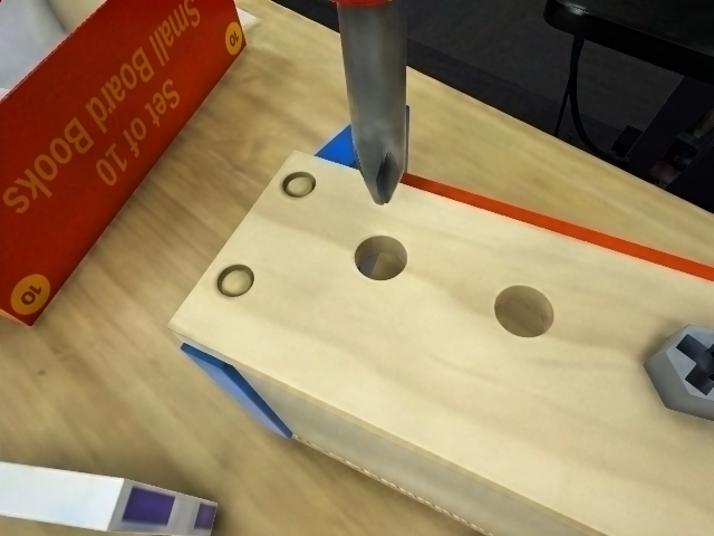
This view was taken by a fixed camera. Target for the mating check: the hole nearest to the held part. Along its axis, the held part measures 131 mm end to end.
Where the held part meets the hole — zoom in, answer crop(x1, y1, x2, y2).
crop(280, 120, 520, 360)
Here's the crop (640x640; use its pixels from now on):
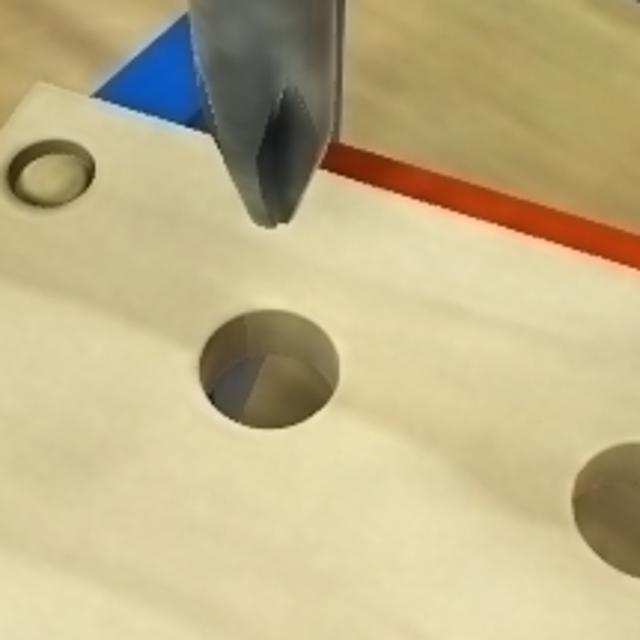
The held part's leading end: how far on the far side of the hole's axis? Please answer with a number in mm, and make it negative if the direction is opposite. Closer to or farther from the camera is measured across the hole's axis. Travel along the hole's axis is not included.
-1.4
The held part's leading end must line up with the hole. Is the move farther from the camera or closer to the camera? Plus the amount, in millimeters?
1.4 mm farther
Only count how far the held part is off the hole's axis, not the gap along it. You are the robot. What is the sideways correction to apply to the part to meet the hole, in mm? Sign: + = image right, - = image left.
-0.9 mm
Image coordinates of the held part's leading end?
(272, 211)
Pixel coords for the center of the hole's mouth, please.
(269, 366)
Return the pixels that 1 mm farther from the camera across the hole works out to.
8.1
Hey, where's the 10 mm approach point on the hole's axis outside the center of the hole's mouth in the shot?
(266, 313)
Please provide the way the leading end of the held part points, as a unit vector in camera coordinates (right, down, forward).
[0.08, 0.50, 0.86]
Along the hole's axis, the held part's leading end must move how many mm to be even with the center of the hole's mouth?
27.6 mm
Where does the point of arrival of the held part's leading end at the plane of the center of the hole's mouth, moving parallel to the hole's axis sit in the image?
(277, 377)
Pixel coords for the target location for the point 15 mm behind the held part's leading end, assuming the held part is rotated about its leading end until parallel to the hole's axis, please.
(268, 86)
